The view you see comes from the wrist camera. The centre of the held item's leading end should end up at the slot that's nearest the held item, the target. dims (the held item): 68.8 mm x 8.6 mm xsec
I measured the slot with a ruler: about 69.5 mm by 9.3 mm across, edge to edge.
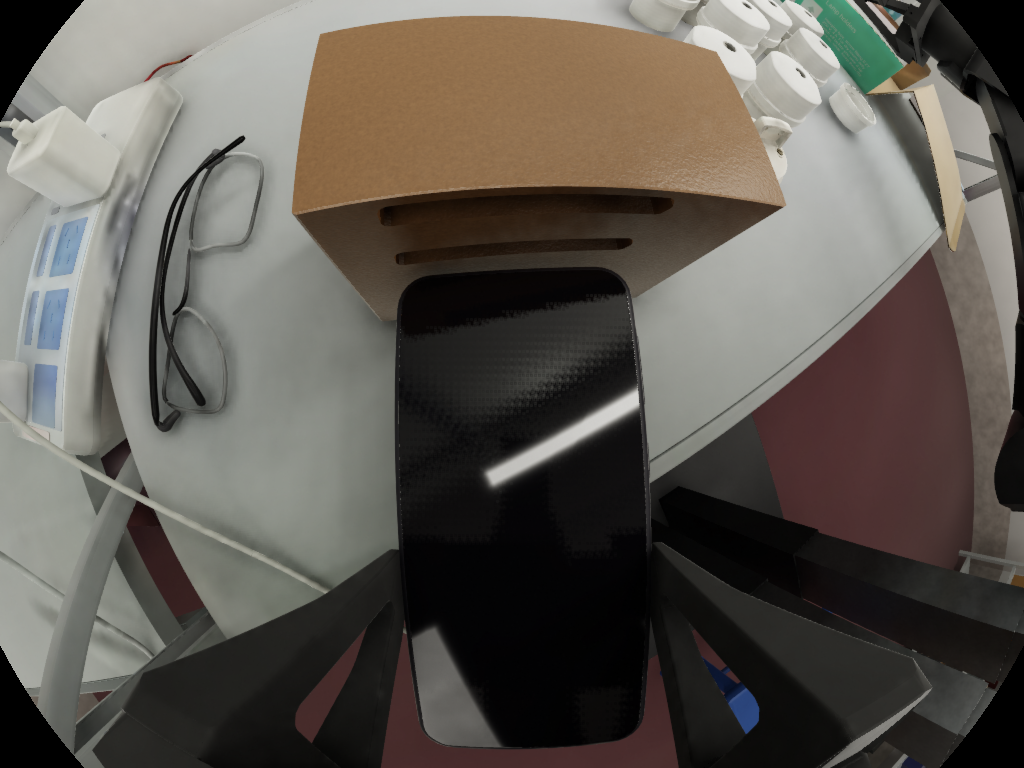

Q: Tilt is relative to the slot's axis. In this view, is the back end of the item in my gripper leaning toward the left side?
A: Yes
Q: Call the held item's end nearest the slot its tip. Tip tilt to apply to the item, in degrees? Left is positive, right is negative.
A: +5°
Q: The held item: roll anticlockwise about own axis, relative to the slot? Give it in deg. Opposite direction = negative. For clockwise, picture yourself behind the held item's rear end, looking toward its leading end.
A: 9
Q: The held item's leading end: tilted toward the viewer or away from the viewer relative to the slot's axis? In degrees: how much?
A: away, 9°
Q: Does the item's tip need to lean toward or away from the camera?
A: It needs to lean toward the camera.
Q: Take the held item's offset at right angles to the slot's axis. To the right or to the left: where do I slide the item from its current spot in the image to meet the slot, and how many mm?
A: To the right, 3 mm
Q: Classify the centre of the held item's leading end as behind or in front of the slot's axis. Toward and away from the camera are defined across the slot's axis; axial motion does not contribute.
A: behind
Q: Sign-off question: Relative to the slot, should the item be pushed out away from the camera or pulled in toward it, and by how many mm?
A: In toward the camera, 7 mm
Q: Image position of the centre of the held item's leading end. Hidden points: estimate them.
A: (513, 272)
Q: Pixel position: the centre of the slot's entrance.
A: (519, 247)
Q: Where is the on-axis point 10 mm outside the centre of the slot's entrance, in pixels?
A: (524, 280)
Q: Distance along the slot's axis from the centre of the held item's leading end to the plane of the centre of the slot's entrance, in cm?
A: 0.5 cm
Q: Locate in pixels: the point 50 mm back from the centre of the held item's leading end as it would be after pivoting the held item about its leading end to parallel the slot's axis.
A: (536, 443)
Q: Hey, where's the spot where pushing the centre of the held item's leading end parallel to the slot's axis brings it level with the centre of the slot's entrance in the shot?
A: (511, 257)
